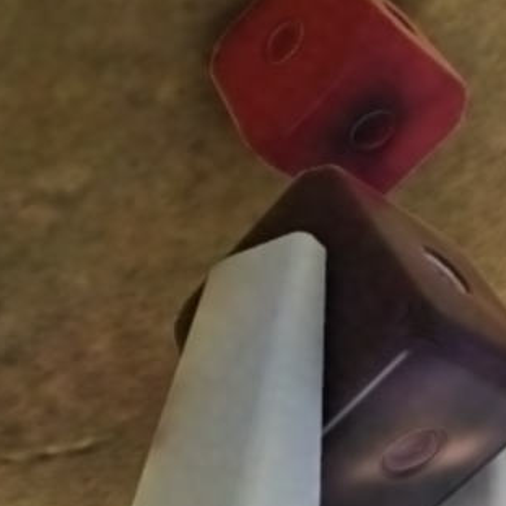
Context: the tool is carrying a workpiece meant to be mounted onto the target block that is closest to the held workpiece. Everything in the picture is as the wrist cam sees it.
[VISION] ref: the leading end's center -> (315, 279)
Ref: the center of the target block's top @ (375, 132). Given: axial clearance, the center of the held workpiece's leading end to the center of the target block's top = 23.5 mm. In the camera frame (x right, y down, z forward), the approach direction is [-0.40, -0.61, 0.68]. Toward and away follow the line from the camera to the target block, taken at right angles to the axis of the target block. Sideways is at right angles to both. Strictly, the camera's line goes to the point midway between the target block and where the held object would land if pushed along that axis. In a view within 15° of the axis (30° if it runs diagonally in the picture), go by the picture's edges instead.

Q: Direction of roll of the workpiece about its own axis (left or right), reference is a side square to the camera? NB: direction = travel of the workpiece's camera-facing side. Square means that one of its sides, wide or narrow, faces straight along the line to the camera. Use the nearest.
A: Left
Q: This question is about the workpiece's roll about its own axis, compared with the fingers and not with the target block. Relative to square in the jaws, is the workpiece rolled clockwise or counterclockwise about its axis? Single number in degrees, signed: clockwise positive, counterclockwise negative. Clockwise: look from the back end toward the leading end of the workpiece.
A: -1
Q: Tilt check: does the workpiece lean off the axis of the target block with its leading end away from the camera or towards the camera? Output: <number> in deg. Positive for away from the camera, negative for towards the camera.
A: 8
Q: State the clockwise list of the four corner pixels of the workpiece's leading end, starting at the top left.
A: (313, 148), (456, 241), (318, 381), (162, 317)
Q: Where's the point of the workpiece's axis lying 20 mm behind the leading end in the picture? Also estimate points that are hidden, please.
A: (365, 369)
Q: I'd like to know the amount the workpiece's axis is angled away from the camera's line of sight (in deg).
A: 46
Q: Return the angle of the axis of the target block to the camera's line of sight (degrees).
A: 48
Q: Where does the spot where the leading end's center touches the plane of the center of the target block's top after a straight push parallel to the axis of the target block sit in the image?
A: (264, 181)
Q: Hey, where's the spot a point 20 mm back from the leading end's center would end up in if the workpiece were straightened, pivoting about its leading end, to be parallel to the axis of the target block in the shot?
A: (369, 379)
